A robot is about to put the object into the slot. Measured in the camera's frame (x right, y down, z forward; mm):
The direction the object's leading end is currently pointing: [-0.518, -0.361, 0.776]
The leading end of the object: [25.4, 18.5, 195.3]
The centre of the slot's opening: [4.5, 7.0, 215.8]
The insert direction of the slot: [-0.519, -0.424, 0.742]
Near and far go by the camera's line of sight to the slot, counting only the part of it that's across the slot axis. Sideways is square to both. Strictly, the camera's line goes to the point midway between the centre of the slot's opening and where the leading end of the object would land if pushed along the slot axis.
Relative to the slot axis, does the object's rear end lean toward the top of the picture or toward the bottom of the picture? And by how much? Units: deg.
up, 3 degrees
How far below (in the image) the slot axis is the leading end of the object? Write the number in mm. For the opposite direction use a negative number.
-4.3
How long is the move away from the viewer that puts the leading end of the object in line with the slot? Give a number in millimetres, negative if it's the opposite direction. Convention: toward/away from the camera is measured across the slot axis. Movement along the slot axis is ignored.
-3.6
